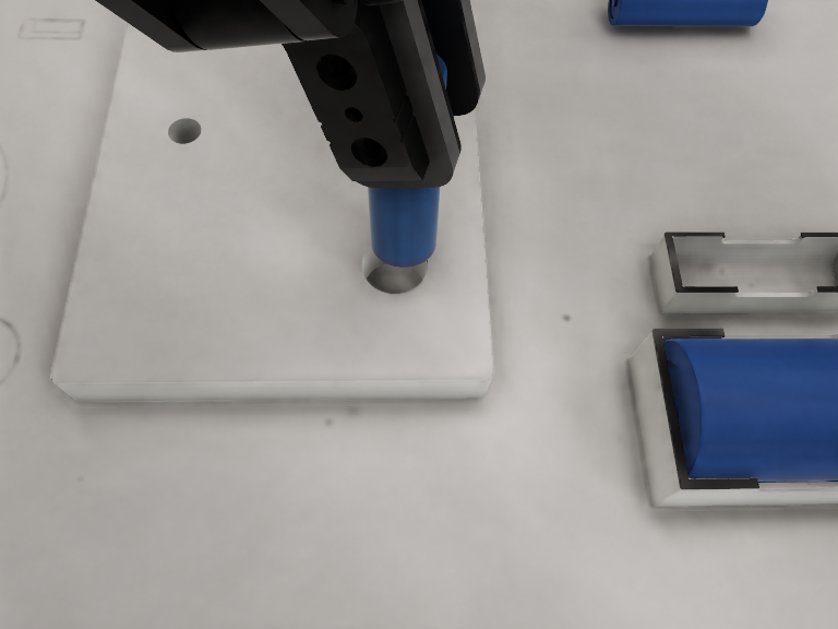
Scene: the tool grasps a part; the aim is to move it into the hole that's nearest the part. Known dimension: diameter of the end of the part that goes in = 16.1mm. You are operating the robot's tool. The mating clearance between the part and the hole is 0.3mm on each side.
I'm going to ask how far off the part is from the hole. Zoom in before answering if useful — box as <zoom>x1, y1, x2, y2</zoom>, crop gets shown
<zoom>290, 160, 480, 350</zoom>
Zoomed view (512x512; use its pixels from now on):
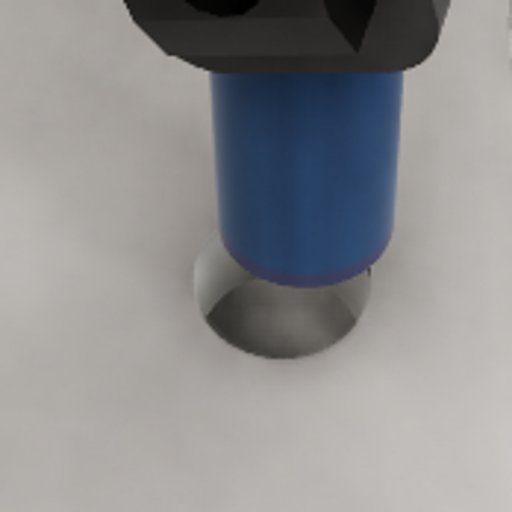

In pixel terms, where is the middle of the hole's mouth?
[281, 280]

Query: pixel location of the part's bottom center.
[306, 221]

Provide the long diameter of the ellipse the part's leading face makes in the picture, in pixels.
177

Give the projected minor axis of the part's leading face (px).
136

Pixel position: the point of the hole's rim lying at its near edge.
[279, 358]

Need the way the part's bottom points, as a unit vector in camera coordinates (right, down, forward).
[-0.01, 0.57, 0.82]

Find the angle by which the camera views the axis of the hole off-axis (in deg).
30

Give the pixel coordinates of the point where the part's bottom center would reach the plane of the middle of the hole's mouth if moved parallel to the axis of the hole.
[303, 289]

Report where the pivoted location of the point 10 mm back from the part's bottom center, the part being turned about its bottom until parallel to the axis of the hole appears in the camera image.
[308, 160]

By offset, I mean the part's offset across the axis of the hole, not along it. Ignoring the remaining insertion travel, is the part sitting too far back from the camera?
No.

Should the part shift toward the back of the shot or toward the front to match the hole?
Toward the back

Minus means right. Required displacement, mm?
2 mm

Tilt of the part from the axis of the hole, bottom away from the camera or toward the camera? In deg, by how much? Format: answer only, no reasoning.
9° toward

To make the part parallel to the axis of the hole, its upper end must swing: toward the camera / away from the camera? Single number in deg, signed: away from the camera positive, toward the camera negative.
-9
